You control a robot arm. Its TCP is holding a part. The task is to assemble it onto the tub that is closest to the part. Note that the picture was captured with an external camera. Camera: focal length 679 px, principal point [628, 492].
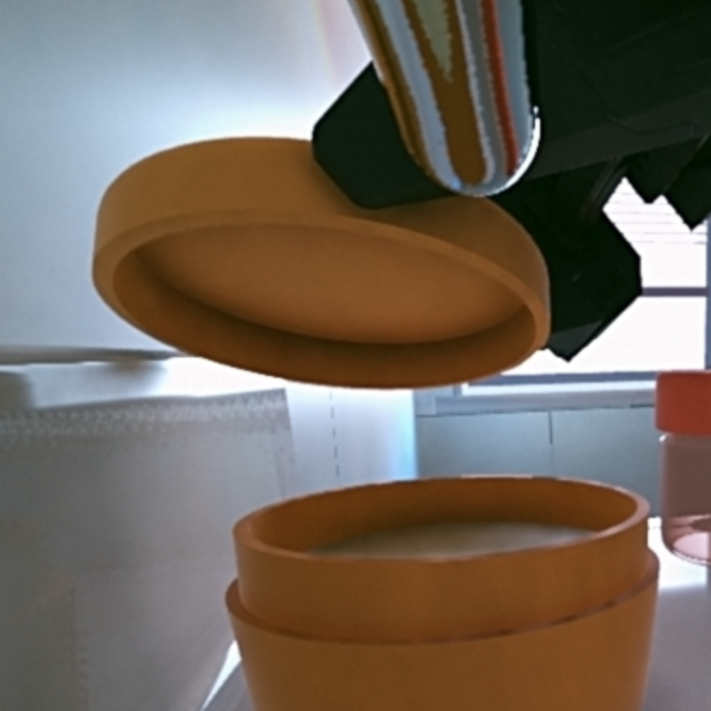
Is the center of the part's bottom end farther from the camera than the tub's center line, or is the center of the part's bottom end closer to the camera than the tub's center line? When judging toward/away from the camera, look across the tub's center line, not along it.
Farther
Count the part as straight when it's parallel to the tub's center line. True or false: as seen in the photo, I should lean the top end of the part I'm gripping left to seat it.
True
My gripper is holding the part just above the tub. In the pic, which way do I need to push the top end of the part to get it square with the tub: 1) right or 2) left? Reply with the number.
2
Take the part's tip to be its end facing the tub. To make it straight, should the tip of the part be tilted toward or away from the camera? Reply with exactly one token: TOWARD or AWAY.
AWAY
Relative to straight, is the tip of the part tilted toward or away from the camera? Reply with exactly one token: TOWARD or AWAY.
TOWARD
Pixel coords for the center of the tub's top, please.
[455, 506]
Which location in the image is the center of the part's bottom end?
[347, 328]
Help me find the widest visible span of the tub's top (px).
419
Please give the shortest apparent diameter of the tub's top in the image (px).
86
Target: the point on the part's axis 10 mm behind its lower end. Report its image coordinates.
[348, 277]
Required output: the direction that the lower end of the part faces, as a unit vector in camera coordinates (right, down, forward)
[0.05, 0.98, -0.17]
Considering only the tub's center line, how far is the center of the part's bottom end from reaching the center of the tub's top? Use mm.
31 mm
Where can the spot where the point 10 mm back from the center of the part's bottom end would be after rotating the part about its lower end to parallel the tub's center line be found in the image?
[342, 270]
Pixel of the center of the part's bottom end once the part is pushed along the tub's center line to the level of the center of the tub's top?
[360, 494]
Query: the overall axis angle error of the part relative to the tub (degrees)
20.6
